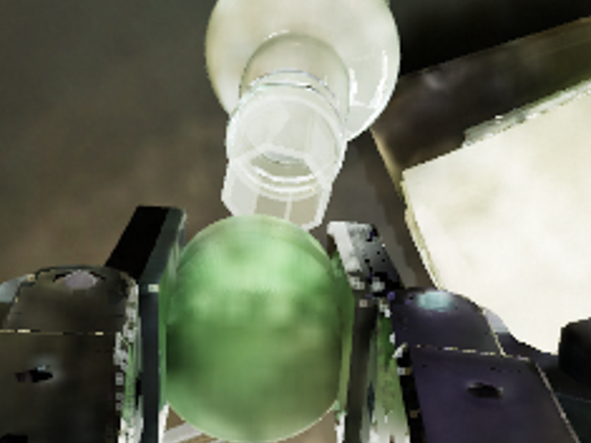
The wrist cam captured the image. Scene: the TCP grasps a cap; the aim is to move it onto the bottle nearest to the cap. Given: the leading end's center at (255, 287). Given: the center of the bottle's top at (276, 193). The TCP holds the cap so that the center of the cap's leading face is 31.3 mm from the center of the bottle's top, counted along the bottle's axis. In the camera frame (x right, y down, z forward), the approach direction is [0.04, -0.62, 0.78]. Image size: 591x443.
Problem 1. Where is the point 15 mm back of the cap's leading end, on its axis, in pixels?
(253, 341)
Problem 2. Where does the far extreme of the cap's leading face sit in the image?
(243, 353)
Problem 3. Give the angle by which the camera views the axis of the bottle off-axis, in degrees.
31
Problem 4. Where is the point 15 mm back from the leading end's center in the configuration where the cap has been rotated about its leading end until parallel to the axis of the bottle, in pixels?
(242, 351)
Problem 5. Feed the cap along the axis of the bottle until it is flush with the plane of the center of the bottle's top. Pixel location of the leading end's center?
(275, 186)
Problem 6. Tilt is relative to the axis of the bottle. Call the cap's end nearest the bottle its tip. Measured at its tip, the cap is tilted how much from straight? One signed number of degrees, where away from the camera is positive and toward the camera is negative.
+7°
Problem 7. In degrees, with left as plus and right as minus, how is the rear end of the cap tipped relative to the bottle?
-5°
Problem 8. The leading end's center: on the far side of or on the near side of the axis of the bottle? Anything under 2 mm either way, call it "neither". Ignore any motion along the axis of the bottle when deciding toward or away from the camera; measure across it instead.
neither
